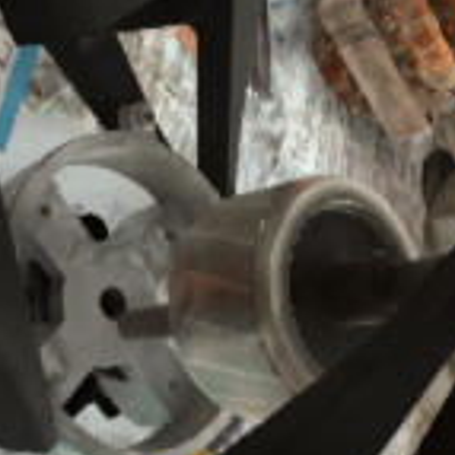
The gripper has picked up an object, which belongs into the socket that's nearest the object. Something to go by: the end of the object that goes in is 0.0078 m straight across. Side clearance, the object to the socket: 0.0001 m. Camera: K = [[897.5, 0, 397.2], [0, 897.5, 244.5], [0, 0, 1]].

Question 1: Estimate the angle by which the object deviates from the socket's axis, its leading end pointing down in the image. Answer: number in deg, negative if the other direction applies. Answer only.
-1
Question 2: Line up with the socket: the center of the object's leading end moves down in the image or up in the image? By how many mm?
up, 6.0 mm
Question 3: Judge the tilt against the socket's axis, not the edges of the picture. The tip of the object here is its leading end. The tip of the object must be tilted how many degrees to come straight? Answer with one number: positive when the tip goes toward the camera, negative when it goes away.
+8°
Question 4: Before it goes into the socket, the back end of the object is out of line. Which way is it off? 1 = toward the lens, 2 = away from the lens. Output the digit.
1
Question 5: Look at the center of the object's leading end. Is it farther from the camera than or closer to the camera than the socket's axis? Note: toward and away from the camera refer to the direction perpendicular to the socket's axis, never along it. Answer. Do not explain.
closer
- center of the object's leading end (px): (131, 325)
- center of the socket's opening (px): (113, 303)
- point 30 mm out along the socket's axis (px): (206, 285)
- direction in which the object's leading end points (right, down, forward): [-0.78, 0.15, 0.60]
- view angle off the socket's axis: 43°
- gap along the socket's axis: 11.6 mm
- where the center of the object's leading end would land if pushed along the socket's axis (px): (96, 331)
